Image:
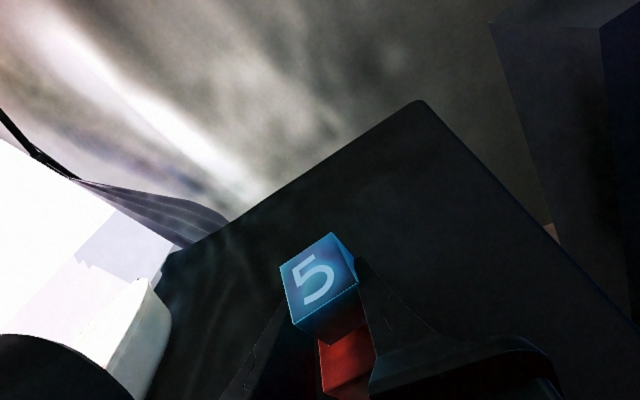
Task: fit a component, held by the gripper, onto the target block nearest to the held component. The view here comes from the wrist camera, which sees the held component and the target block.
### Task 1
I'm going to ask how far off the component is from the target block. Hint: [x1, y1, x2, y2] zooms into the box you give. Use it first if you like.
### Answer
[210, 130, 480, 400]
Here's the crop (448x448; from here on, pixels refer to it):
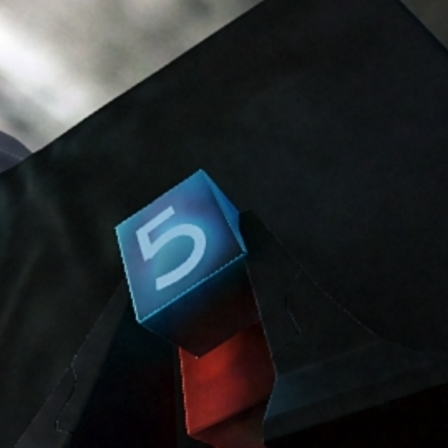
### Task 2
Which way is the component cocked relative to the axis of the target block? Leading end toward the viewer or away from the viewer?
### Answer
away
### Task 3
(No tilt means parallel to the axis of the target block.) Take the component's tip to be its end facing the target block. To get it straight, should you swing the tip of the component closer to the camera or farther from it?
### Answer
closer
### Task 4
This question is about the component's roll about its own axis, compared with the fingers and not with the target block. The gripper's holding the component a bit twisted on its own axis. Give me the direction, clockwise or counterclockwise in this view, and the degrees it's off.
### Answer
Counterclockwise, 11°
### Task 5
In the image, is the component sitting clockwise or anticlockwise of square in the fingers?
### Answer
anticlockwise
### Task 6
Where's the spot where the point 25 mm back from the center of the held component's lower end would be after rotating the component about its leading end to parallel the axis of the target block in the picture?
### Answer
(169, 242)
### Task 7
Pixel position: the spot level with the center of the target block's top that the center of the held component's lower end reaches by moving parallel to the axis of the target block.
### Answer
(234, 291)
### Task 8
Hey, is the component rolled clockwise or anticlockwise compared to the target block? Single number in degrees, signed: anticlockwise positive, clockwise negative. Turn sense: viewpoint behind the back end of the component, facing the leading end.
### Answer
9
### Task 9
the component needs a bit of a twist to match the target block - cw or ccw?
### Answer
cw
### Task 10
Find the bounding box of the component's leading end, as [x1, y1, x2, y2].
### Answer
[168, 218, 291, 360]
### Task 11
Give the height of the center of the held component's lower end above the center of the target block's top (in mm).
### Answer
5.5 mm
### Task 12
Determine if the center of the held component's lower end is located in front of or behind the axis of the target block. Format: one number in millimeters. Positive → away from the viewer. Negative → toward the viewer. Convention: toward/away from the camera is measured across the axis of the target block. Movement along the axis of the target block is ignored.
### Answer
7.2
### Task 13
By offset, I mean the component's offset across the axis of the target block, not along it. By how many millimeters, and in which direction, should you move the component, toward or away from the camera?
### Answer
7.2 mm toward the camera
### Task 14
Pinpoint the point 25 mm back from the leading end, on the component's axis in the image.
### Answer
(181, 246)
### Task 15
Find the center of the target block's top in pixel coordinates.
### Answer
(223, 353)
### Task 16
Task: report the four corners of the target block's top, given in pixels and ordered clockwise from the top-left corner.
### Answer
(175, 324), (255, 280), (285, 391), (185, 436)
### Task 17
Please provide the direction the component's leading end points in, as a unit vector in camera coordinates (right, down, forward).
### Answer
[0.49, 0.62, 0.61]
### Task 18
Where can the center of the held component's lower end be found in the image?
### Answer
(223, 283)
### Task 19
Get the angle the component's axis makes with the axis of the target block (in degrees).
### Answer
11°
